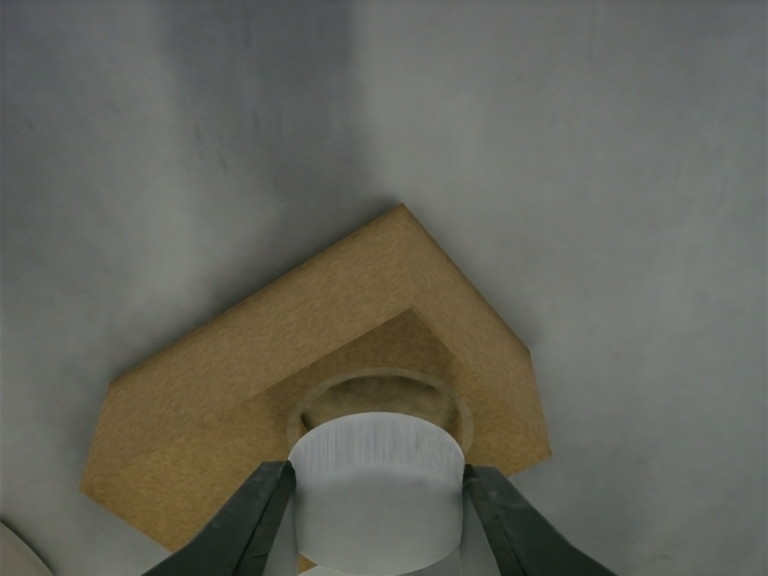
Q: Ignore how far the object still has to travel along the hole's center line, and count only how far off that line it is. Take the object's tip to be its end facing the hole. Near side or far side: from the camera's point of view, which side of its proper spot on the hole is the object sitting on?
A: Near side

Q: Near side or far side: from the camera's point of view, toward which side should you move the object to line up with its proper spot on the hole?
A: Far side

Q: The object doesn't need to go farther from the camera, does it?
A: Yes, it does.

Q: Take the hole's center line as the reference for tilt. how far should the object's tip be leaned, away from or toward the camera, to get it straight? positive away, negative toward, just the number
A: +4°

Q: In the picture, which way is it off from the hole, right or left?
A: left

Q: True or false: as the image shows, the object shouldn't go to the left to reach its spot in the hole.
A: True
